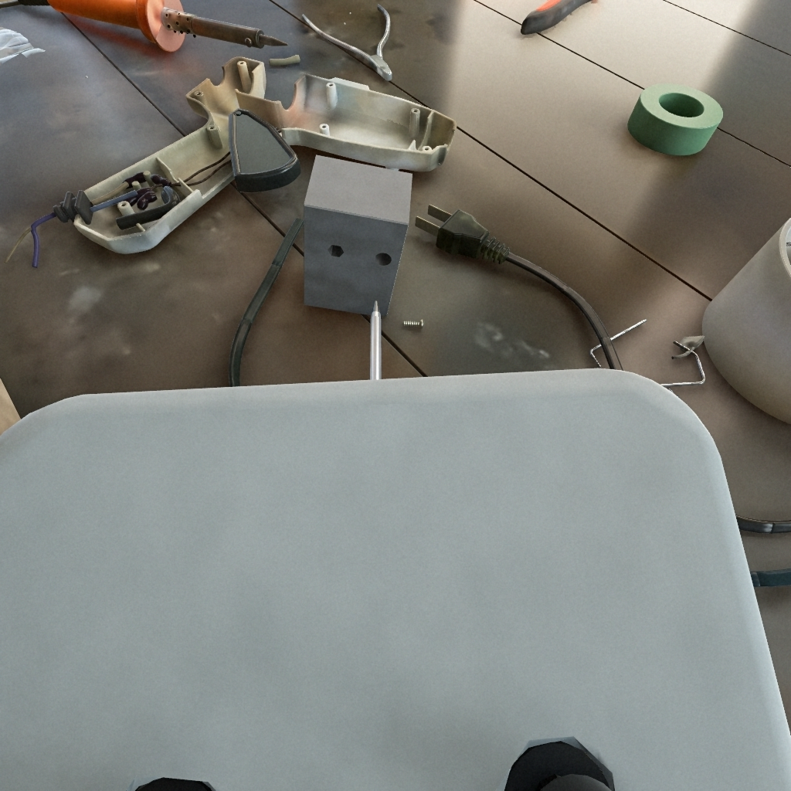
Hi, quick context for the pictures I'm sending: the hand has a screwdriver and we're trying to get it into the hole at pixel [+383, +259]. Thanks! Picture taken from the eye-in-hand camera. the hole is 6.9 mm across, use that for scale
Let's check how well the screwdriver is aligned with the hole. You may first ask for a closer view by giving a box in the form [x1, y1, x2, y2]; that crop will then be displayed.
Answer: [300, 240, 440, 380]
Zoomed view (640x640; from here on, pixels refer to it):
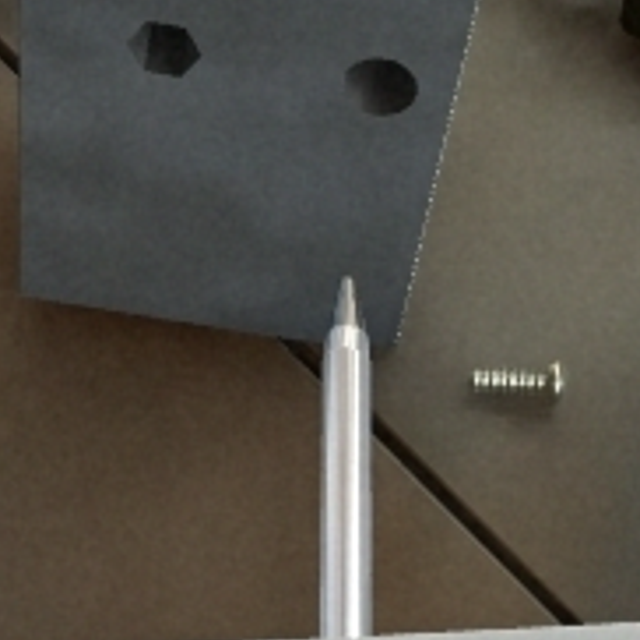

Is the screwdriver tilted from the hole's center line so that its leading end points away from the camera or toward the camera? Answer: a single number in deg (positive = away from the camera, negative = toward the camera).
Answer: -1

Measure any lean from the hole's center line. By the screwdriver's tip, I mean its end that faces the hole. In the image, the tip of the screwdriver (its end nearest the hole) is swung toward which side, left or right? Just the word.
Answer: left

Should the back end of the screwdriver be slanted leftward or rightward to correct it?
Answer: It should be slanted leftward.

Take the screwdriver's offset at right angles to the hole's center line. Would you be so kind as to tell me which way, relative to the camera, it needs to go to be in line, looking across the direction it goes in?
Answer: Toward the camera
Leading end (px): [346, 279]
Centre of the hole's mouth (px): [379, 87]
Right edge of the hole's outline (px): [417, 92]
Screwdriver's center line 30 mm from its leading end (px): [347, 555]
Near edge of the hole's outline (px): [383, 58]
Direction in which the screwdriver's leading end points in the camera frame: [-0.02, -0.87, 0.49]
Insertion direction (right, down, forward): [0.06, -0.86, 0.51]
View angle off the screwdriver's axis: 50°

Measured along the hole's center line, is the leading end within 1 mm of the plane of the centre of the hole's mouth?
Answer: No
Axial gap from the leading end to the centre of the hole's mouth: 15 mm
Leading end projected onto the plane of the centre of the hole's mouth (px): [359, 163]
